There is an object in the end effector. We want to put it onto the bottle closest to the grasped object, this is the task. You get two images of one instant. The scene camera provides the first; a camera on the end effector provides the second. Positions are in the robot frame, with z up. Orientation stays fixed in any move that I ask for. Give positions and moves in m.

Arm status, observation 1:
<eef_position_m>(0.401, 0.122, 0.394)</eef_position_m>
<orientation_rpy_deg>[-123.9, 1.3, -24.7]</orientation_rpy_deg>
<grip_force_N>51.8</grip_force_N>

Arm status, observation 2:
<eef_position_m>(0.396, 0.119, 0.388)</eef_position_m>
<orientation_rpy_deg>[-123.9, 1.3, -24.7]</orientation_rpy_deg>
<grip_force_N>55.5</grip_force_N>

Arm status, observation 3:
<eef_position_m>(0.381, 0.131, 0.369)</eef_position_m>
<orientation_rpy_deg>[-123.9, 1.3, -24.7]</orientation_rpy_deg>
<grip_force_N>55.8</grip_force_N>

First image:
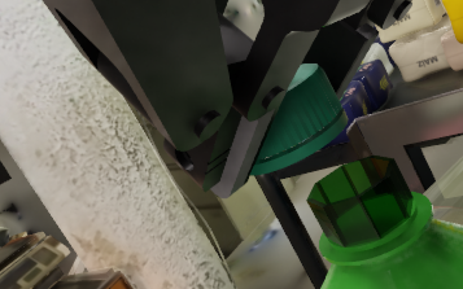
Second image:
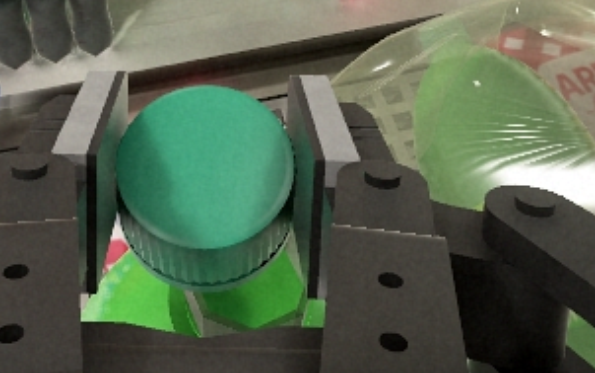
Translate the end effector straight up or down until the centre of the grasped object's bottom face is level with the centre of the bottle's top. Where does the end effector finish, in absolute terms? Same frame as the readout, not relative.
(0.381, 0.131, 0.352)

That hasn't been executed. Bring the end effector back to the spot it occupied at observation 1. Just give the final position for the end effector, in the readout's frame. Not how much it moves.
(0.401, 0.122, 0.394)

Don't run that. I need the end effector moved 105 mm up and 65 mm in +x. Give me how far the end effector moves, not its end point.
(0.065, 0.000, 0.105)
